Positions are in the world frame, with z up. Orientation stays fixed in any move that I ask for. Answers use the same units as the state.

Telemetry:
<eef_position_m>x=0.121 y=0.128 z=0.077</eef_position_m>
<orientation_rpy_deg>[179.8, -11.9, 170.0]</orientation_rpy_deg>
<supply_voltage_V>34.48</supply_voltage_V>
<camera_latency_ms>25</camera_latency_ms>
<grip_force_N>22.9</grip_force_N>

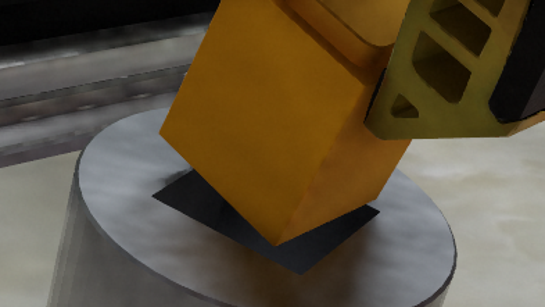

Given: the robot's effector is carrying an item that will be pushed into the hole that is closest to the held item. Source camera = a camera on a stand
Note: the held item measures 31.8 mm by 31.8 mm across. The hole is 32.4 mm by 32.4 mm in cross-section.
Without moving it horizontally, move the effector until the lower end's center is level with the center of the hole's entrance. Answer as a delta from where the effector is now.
x=0.000 y=0.000 z=-0.005

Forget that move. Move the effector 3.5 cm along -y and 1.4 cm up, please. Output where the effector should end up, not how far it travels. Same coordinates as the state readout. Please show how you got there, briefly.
Now at x=0.121 y=0.128 z=0.077
Move by x=0.000 y=-0.035 z=0.014
x: 0.121 + 0.000 = 0.121
y: 0.128 - 0.035 = 0.093
z: 0.077 + 0.014 = 0.091
Answer: x=0.121 y=0.093 z=0.091
